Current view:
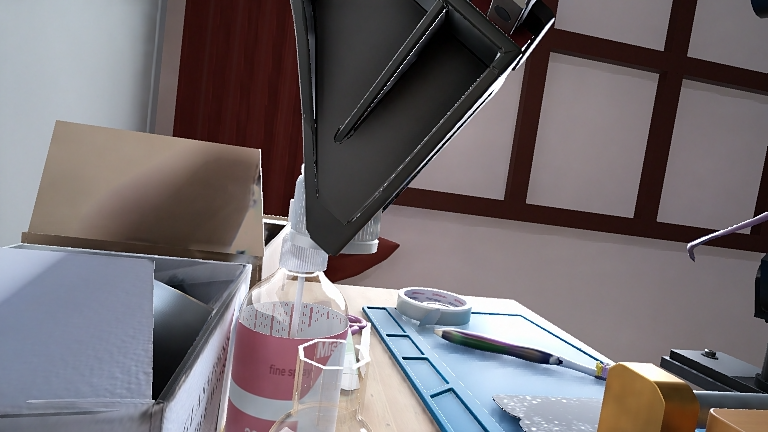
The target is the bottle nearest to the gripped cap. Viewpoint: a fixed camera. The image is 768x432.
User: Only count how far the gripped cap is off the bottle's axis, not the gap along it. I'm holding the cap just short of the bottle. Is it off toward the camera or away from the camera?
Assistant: It's off away from the camera.
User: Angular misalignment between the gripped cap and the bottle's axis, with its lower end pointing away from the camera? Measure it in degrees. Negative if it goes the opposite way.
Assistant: 0
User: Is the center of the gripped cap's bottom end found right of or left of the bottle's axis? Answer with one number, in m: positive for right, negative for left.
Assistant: -0.0053
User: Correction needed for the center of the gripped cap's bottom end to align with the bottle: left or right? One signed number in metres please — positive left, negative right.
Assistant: -0.0053
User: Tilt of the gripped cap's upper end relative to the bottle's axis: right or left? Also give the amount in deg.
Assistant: 0 degrees
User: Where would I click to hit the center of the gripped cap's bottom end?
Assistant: (333, 244)
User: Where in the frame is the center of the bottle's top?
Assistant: (333, 352)
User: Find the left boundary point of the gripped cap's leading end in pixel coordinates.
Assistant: (289, 239)
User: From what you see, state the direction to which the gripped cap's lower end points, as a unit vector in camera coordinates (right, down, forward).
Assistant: [-0.14, 0.99, 0.07]
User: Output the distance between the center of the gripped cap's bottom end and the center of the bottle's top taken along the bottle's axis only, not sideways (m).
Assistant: 0.0386 m
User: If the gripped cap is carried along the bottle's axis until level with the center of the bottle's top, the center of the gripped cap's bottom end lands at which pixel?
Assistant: (319, 347)
